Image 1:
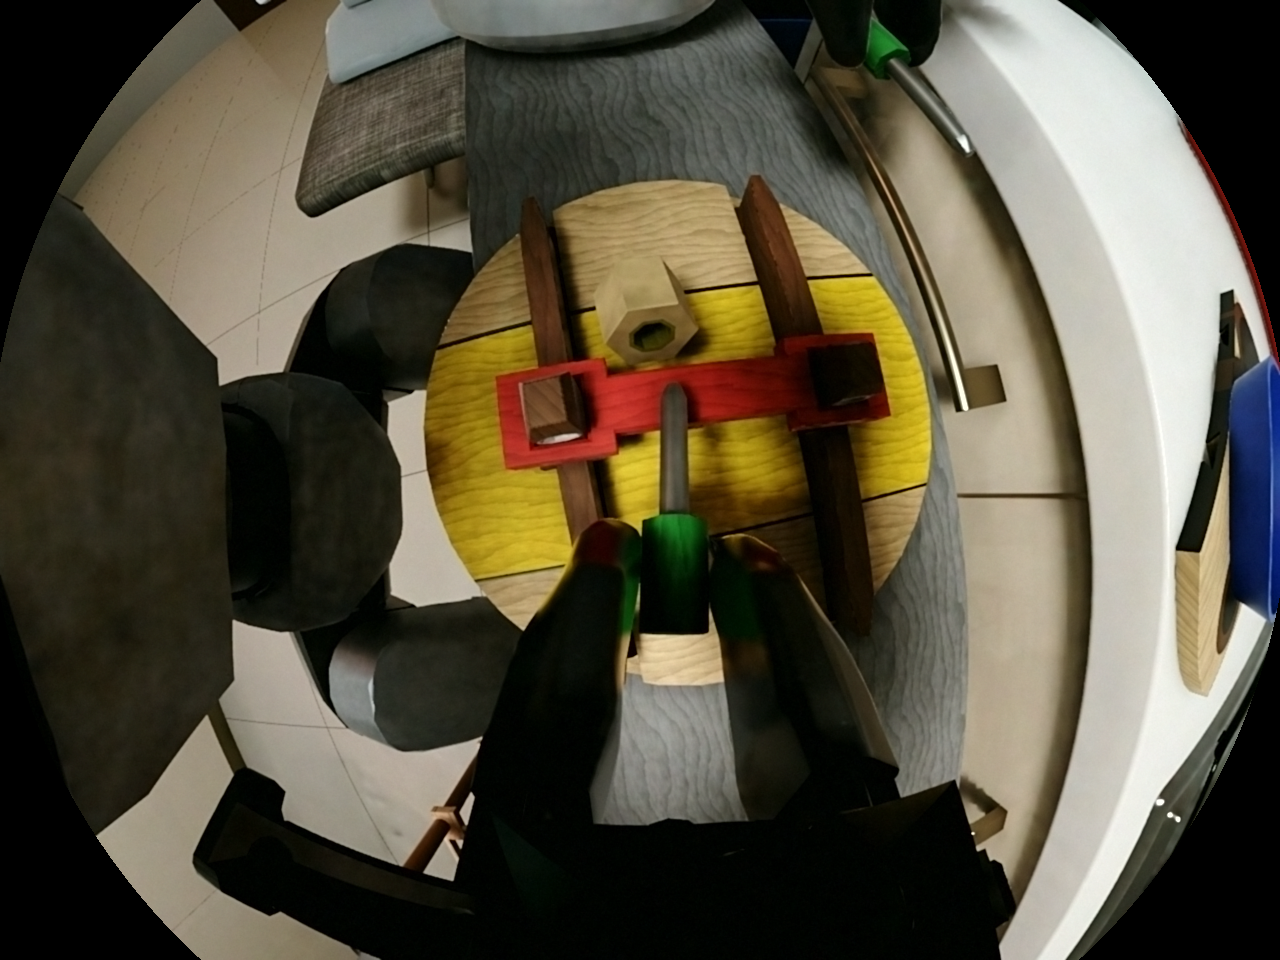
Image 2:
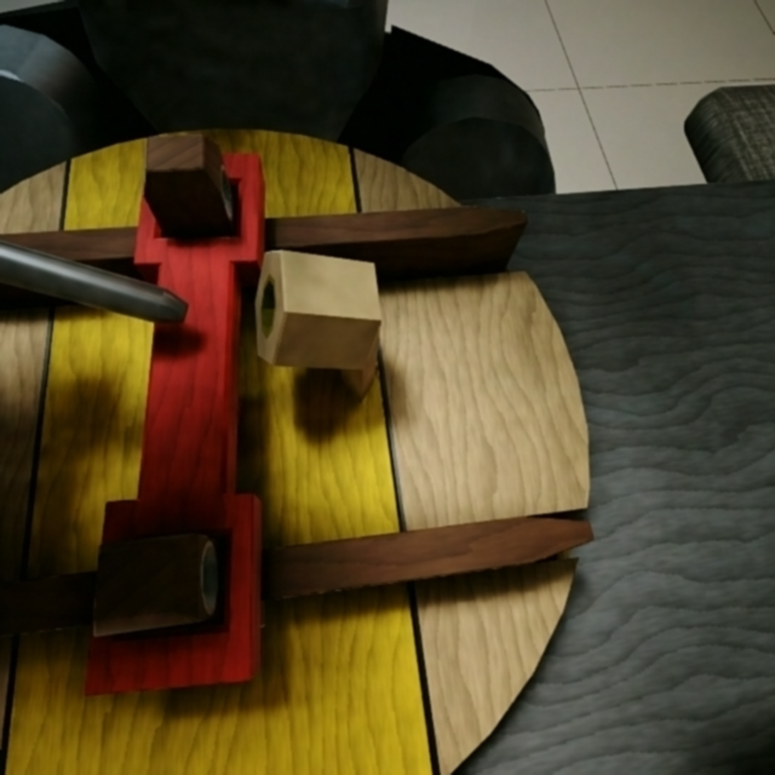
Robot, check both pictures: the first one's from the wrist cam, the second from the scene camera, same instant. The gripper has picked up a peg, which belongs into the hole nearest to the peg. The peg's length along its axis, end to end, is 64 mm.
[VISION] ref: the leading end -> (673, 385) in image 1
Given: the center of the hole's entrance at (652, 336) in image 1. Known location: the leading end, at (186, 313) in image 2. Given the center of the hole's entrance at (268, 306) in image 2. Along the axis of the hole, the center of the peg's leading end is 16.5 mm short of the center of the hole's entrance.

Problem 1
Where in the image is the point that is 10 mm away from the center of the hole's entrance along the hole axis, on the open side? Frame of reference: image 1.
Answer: (660, 363)

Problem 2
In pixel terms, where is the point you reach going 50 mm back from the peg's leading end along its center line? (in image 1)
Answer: (673, 572)

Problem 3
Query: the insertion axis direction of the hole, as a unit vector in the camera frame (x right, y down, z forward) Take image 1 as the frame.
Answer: [-0.21, -0.90, 0.38]

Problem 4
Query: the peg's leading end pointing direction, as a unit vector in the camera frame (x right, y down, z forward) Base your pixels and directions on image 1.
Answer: [0.03, -0.92, 0.38]

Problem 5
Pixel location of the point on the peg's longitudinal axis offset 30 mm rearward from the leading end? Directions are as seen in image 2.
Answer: (19, 266)

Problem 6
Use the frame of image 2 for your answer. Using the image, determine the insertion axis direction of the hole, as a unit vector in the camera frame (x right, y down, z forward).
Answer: [0.89, 0.02, 0.45]

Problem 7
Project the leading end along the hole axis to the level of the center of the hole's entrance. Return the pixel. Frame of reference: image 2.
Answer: (266, 319)

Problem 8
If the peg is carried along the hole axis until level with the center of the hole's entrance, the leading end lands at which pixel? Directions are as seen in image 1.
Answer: (659, 340)

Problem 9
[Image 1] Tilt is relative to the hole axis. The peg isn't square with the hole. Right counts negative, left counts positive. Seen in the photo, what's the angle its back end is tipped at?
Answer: 13°

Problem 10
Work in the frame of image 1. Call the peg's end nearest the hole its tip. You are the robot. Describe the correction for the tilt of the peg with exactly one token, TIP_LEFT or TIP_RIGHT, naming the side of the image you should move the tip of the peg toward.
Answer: TIP_LEFT

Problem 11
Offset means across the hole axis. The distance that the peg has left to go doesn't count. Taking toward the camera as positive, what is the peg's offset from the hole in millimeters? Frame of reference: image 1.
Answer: -2.6 mm

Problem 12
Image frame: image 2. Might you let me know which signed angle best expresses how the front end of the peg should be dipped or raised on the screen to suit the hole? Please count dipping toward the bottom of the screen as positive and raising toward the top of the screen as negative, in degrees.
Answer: -12°

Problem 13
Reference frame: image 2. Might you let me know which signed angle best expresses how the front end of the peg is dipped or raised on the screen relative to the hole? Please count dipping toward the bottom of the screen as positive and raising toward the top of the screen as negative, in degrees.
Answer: +12°
